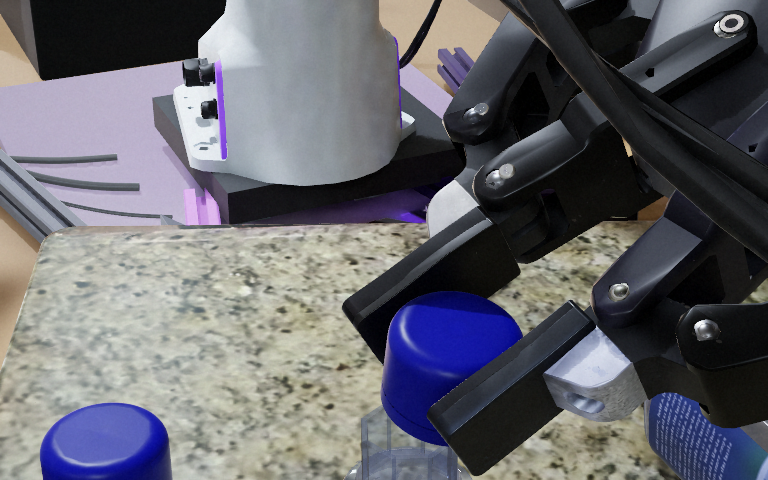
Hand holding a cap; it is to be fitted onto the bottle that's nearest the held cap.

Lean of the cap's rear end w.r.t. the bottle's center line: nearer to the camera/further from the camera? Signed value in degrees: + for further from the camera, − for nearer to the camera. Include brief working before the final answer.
Leading end at [446, 398]
20 mm back along its center line: [458, 330]
If it were straight, that would be at [449, 321]
The difference has a component of 7.4 px nearer to the camera
At about 2.59 px/mm, that's 7.4 / 2.59 = 2.9 mm
Its rear end leans asin(2.9 / 20) = 8° that way, so its leading end points further from the camera
Answer: -8

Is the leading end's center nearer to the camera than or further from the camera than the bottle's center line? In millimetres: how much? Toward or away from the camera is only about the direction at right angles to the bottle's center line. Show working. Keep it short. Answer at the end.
Leading end at [446, 398], bottle at [409, 428]
Gap along the axis ≈ 17.7 mm
Pushed straight on, it lands at [444, 462]
Its miss has a component of 33.1 px nearer to the camera
Scale that way ≈ 2.72 px/mm
Offset = 33.1 / 2.72 = 12.2 mm
Answer: Nearer, 12.2 mm

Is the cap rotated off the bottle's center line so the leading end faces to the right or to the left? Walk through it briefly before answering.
Leading end at [446, 398]
20 mm back along its center line: [458, 330]
If it were straight, that would be at [449, 321]
The difference has a component of 9.1 px to the right
At about 4.76 px/mm, that's 9.1 / 4.76 = 1.9 mm
Its rear end leans asin(1.9 / 20) = 5° that way, so its leading end points to the left
Answer: Left

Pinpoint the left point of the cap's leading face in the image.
[380, 391]

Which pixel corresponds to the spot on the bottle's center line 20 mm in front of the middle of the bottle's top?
[410, 357]

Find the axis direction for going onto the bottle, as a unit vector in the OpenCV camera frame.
[-0.01, 0.87, 0.49]

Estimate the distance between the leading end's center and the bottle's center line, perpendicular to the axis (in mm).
14.7 mm
